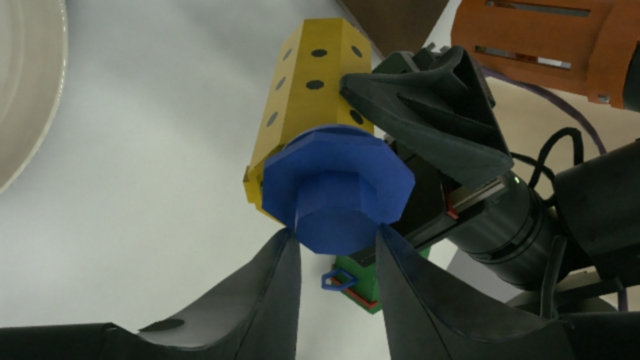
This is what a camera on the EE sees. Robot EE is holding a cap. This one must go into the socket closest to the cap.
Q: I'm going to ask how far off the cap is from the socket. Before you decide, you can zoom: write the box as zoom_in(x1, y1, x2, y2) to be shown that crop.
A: zoom_in(210, 0, 490, 280)
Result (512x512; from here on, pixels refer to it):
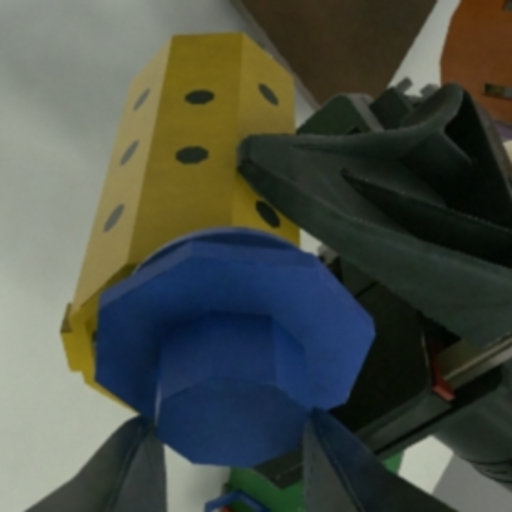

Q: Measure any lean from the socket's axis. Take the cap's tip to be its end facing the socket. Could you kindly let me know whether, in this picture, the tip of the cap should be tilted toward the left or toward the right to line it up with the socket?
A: The tip should be tilted toward the right.

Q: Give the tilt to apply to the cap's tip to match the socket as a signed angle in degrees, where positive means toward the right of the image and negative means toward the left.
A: +4°

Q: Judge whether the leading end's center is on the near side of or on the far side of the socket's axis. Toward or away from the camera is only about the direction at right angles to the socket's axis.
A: Near side

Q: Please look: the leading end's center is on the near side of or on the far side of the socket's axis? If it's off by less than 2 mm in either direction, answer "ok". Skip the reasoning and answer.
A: Near side

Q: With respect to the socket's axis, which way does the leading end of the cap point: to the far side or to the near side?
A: Near side

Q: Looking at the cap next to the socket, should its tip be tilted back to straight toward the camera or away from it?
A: Its tip should be tilted back away from the camera.
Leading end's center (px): x=228, y=296
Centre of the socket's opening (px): x=188, y=352
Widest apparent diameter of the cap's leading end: 196 px
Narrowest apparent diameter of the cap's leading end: 136 px
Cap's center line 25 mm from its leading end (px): x=231, y=406
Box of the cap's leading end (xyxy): [130, 222, 325, 359]
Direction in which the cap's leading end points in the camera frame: [0.00, -0.75, 0.67]
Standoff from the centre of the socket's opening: 3.1 mm
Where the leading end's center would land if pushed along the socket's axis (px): x=228, y=286
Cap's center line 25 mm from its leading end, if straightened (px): x=222, y=398
